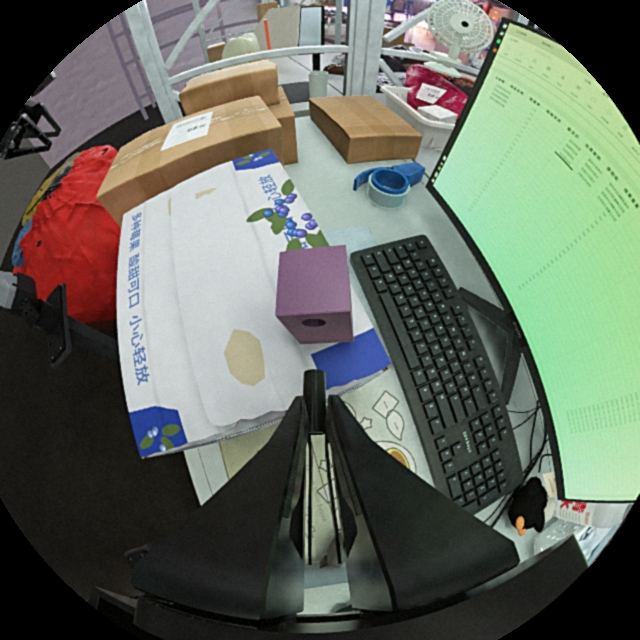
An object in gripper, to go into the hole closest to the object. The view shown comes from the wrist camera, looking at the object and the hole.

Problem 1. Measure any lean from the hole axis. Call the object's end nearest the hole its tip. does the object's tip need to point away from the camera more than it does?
no
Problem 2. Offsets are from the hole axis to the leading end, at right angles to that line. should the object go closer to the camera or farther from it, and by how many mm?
farther from the camera, 4.2 mm
